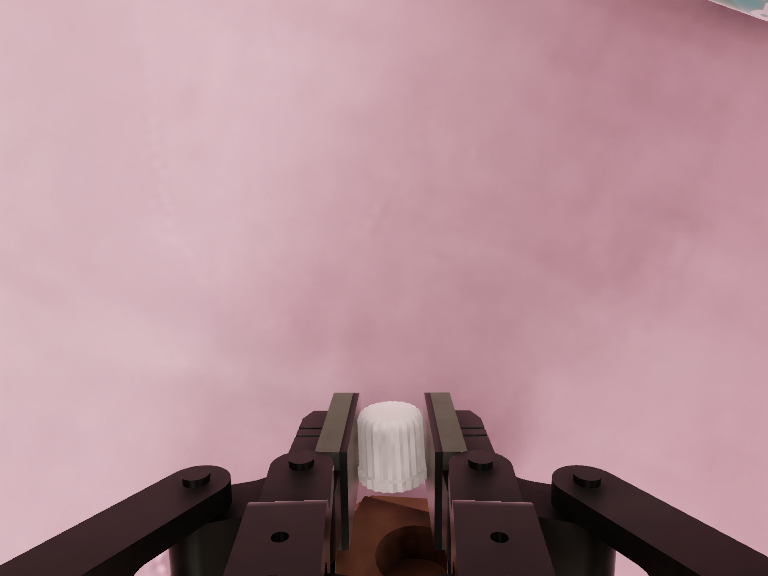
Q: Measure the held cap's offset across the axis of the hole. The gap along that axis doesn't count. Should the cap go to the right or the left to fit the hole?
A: It should go to the right.

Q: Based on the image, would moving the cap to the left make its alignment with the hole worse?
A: Yes

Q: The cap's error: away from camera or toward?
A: Away from the camera.

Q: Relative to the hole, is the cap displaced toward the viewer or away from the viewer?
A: Away from the viewer

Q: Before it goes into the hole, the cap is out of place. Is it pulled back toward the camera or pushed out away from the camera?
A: Pushed out

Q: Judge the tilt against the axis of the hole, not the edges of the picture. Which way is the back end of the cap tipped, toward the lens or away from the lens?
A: Away from the lens

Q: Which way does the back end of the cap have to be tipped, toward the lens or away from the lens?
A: Toward the lens

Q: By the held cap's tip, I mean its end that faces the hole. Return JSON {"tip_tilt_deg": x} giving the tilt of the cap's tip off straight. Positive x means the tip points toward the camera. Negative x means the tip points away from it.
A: {"tip_tilt_deg": 10}
